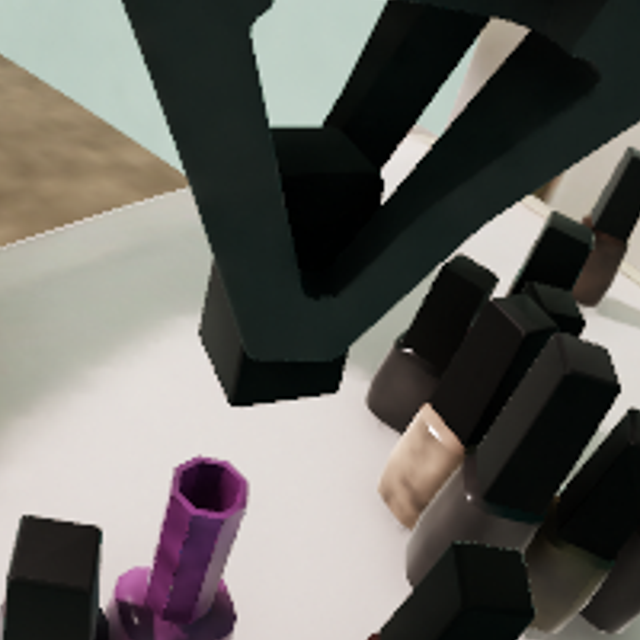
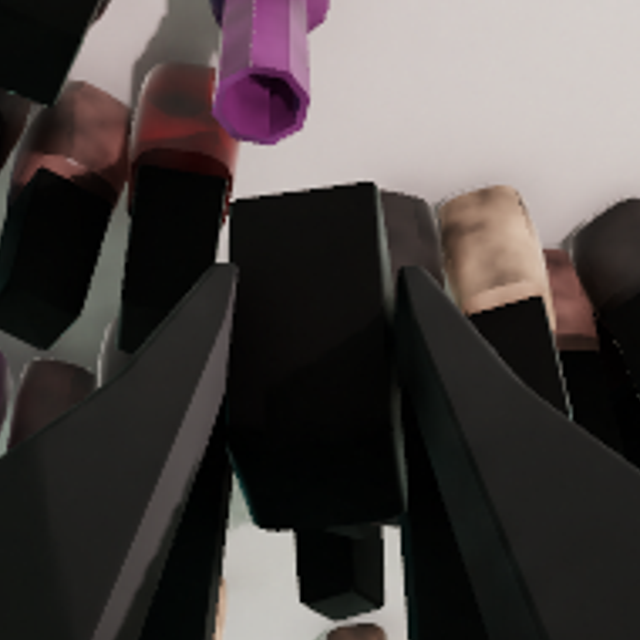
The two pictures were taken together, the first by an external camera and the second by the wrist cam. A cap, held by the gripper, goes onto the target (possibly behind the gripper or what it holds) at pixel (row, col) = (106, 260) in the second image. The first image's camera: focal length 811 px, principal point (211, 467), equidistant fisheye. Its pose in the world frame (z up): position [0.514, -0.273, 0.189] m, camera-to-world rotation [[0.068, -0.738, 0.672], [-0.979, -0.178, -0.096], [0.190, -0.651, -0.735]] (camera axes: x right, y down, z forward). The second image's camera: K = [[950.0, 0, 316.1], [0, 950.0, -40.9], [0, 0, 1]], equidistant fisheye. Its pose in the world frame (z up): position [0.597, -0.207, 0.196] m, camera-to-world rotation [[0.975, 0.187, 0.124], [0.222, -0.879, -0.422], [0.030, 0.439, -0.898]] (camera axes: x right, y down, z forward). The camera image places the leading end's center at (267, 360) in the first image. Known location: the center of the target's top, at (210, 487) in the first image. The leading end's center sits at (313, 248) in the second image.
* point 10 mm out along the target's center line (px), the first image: (221, 450)
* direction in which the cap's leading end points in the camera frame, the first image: [-0.11, 0.64, 0.76]
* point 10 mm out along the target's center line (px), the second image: (258, 146)
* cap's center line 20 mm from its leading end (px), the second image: (316, 354)
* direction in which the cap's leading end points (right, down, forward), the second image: [-0.02, -0.36, 0.93]
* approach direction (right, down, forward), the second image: [-0.03, -0.44, 0.90]
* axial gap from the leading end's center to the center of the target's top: 24.8 mm
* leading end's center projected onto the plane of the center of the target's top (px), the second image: (308, 138)
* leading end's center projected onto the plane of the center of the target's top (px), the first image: (236, 457)
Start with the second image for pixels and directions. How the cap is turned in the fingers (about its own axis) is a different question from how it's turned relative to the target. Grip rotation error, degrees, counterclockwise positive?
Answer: +10°
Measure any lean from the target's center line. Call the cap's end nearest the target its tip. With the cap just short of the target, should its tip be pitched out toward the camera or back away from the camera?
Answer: Out toward the camera
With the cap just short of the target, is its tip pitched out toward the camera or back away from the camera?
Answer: Back away from the camera
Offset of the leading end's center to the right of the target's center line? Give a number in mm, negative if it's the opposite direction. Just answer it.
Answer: +7.4
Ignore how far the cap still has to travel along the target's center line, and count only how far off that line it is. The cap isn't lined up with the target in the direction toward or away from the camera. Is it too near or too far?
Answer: Too far
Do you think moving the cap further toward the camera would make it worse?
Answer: No
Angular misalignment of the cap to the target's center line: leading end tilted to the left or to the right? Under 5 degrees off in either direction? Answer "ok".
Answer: ok
